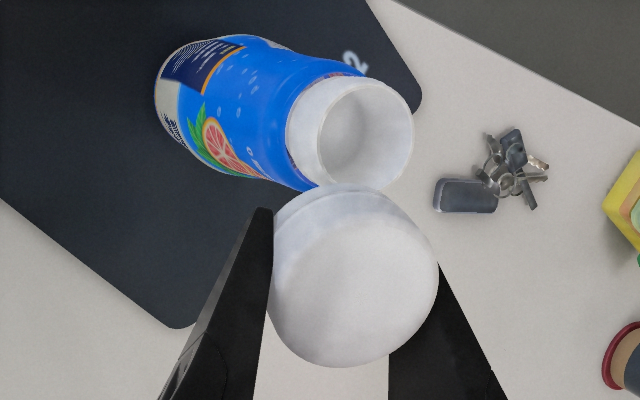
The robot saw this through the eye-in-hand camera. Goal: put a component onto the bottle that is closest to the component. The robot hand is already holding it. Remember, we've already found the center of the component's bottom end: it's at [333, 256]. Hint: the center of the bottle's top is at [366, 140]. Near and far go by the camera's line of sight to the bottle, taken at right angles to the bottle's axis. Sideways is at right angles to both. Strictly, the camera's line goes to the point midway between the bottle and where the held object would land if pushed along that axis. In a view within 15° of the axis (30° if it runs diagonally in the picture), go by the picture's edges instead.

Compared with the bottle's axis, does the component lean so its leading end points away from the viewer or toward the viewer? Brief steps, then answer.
Leading end at [333, 256]
20 mm back along its center line: [360, 297]
If it were straight, that would be at [373, 286]
The difference has a component of 5.5 px toward the viewer
At about 3.64 px/mm, that's 5.5 / 3.64 = 1.5 mm
Its back end leans asin(1.5 / 20) = 4° that way, so its leading end points away from the viewer
Final answer: away
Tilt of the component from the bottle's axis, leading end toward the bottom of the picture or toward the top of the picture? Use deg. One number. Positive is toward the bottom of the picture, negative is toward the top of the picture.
-10
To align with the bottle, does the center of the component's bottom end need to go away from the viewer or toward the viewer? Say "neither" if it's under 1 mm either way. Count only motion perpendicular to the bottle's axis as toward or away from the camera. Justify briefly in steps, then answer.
Leading end at [333, 256], bottle at [366, 140]
Gap along the axis ≈ 14.3 mm
Pushed straight on, it lands at [311, 238]
Its miss has a component of 5.2 px toward the viewer
Scale that way ≈ 3.08 px/mm
Offset = 5.2 / 3.08 = 1.7 mm
Final answer: away
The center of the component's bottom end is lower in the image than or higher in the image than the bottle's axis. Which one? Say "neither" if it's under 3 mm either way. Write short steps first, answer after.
Leading end at [333, 256], bottle at [366, 140]
Gap along the axis ≈ 14.3 mm
Pushed straight on, it lands at [311, 238]
Its miss has a component of 112.5 px toward the bottom of the picture
Scale that way ≈ 3.56 px/mm
Offset = 112.5 / 3.56 = 31.6 mm
Final answer: lower
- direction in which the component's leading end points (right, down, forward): [-0.27, -0.36, 0.89]
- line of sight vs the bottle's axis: 31°
